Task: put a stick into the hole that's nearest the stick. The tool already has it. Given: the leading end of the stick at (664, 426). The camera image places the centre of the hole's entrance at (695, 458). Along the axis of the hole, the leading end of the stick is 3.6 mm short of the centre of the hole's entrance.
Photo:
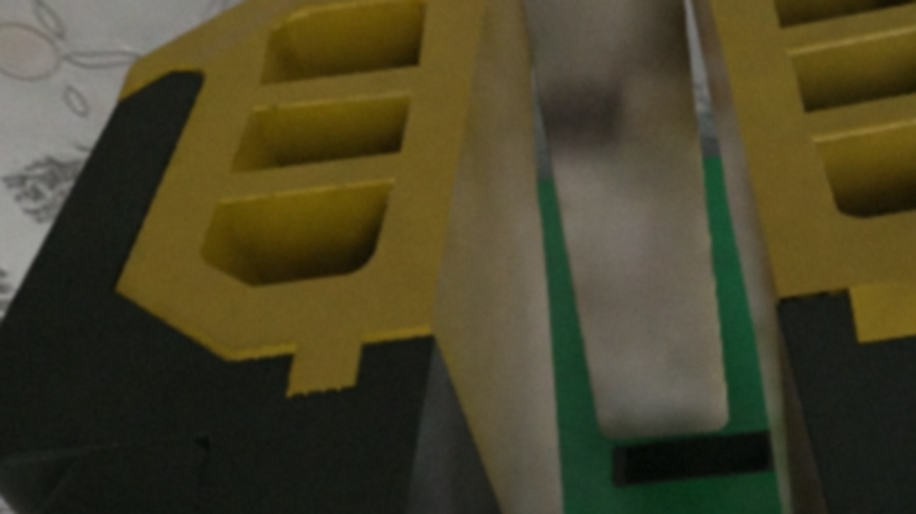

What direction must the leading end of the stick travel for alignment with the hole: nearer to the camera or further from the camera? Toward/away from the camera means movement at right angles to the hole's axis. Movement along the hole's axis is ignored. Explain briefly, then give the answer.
Leading end at (664, 426), hole at (695, 458)
Gap along the axis ≈ 3.6 mm
Pushed straight in, it lands at (669, 446)
Its miss has a component of 17.5 px further from the camera
Scale that way ≈ 7.38 px/mm
Offset = 17.5 / 7.38 = 2.4 mm
So: Nearer

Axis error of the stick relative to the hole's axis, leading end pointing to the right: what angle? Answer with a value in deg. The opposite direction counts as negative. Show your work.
Leading end at (664, 426)
50 mm back along its center line: (614, 75)
If it were straight, that would be at (569, 76)
The difference has a component of 43.2 px to the right
At about 11.26 px/mm, that's 43.2 / 11.26 = 3.8 mm
Its rear end leans asin(3.8 / 50) = 4° that way, so its leading end points to the left
So: -4

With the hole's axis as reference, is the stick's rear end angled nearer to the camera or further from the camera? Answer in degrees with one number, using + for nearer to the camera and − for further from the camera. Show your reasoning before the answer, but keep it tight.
Leading end at (664, 426)
50 mm back along its center line: (614, 75)
If it were straight, that would be at (569, 76)
The difference has a component of 8.5 px nearer to the camera
At about 7.12 px/mm, that's 8.5 / 7.12 = 1.2 mm
Its rear end leans asin(1.2 / 50) = 1° that way, so its leading end points further from the camera
So: 1
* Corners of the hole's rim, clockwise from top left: (624, 448), (766, 432), (769, 468), (624, 483)
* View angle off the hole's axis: 38 degrees
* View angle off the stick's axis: 38 degrees
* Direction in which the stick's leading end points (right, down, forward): [0.13, 0.73, 0.67]
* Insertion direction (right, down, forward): [0.21, 0.73, 0.65]
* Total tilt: 5 degrees
